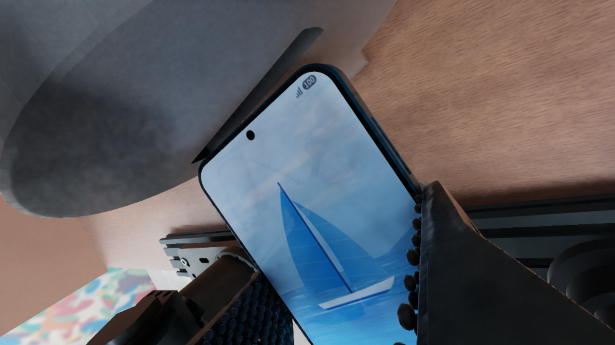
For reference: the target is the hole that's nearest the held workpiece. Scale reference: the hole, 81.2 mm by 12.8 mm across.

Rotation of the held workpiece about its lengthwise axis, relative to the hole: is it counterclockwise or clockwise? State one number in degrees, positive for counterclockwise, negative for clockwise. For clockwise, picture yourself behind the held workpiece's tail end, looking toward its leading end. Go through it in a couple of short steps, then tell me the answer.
Across its leading end, its midline runs from (203, 160) to (312, 59)
Matched to the hole, that would run from (211, 157) to (305, 59)
So it's rolled about 8° clockwise
Answer: -8
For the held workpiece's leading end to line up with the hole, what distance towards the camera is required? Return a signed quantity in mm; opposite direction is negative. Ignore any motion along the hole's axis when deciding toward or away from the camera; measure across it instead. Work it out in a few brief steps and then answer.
Leading end at (249, 118), hole at (244, 109)
Gap along the axis ≈ 4.2 mm
Pushed straight in, it lands at (242, 108)
Its miss has a component of 1.8 px closer to the camera
Scale that way ≈ 0.78 px/mm
Offset = 1.8 / 0.78 = 2.3 mm
Answer: -2.3
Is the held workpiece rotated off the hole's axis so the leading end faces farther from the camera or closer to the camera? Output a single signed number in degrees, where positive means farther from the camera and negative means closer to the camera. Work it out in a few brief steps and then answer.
If it were straight, the held workpiece would be seen about 76° from end-on
It's seen about 76° from end-on
Its tail end leans 76 - 76 = 0°
Answer: 0
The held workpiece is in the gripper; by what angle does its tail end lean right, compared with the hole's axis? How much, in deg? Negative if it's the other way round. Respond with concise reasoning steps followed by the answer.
Leading end at (249, 118)
50 mm back along its center line: (324, 229)
If it were straight, that would be at (326, 228)
The difference has a component of 3.1 px left
At about 2.68 px/mm, that's 3.1 / 2.68 = 1.2 mm
Its tail end leans asin(1.2 / 50) = 1° that way, so its leading end points right
Answer: -1
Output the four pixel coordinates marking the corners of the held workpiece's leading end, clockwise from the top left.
(196, 163), (307, 59), (317, 60), (209, 158)
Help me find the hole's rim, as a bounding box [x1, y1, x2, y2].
[189, 26, 326, 164]
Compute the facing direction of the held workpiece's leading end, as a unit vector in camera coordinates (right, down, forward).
[-0.56, -0.83, -0.03]
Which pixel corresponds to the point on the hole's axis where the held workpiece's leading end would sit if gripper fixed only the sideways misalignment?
(251, 118)
